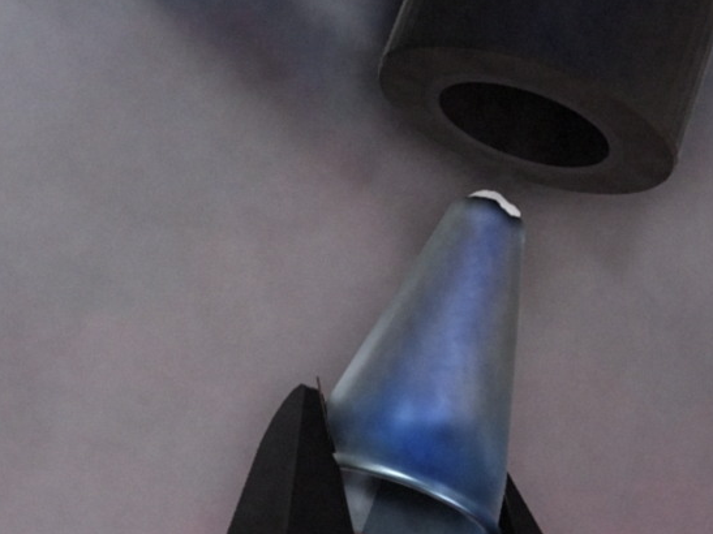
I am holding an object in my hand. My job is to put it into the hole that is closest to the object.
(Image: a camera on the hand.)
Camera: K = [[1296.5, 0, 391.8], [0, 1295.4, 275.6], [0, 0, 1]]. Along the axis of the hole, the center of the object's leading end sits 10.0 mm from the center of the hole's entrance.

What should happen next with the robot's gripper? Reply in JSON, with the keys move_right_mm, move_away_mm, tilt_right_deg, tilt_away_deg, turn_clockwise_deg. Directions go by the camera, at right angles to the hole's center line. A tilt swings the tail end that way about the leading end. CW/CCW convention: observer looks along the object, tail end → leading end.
{"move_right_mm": 0.2, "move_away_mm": 5.8, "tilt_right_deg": -1, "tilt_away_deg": 13, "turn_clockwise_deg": 0}
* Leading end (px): [494, 201]
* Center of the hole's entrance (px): [523, 126]
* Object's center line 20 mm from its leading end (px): [429, 396]
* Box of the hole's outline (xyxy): [439, 81, 609, 167]
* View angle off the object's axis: 59.4 deg
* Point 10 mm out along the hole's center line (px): [490, 219]
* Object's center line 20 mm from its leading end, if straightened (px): [421, 407]
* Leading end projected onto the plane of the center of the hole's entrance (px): [528, 104]
